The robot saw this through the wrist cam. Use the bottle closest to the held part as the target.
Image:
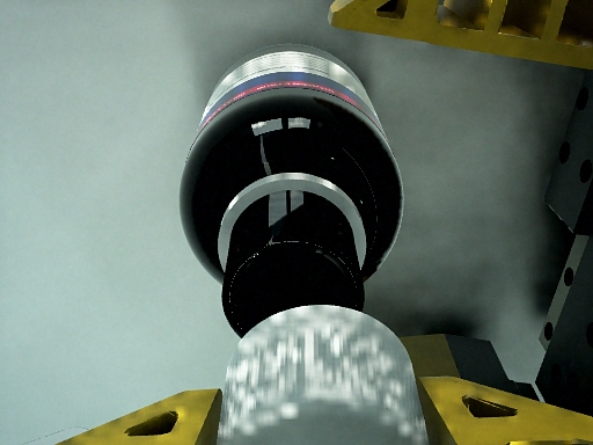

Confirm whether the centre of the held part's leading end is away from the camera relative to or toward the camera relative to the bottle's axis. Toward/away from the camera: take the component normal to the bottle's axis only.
Away

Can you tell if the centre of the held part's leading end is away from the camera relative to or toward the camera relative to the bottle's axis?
Away

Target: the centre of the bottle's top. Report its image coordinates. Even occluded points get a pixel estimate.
(293, 298)

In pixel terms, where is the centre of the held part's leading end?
(319, 382)

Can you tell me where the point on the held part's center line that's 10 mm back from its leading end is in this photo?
(321, 431)

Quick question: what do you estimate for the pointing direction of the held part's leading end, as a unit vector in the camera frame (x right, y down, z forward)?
[0.01, -0.44, 0.90]

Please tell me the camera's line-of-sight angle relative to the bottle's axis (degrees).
32°

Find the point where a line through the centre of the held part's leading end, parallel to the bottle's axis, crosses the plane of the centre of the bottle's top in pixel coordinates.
(315, 328)
